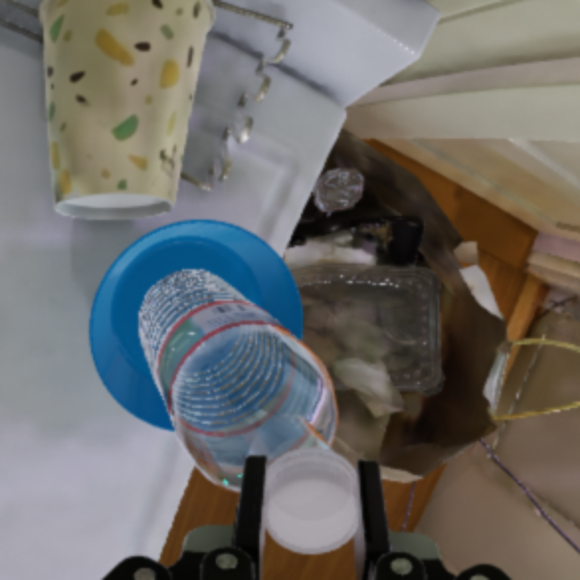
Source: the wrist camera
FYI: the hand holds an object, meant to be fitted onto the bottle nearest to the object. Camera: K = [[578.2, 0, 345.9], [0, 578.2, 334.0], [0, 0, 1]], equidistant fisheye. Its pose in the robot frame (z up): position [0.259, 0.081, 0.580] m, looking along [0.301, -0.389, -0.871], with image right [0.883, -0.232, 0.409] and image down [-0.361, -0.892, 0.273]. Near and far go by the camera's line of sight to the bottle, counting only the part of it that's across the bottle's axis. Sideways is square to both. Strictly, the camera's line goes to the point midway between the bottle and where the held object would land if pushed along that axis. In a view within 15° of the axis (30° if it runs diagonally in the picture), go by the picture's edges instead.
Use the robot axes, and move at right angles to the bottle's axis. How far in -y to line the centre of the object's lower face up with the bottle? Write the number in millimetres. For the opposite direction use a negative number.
-0.7

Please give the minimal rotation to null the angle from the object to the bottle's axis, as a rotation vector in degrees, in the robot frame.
[4, 20, 0]

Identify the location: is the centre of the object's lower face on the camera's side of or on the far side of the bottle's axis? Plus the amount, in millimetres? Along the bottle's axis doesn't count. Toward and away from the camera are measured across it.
far side, 0.6 mm

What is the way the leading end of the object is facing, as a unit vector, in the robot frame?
[0.34, -0.07, -0.94]

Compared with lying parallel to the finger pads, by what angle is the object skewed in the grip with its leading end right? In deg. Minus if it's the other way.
-0.4

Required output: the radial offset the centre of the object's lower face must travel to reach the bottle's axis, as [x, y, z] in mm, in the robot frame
[0.1, 0.7, 0.0]

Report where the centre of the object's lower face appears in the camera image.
(311, 488)

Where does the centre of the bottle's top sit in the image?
(300, 472)

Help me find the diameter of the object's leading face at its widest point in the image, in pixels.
97 px

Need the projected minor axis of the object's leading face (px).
79 px

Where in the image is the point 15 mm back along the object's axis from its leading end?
(311, 519)

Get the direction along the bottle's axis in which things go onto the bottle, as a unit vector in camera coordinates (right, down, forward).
[-0.41, -0.27, 0.87]

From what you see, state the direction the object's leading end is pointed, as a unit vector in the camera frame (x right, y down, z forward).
[-0.07, -0.32, 0.95]

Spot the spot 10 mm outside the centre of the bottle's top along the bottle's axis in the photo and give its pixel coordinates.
(311, 488)

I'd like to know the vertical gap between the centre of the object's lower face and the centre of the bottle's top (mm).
9.1 mm

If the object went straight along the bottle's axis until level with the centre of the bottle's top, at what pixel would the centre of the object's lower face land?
(300, 474)
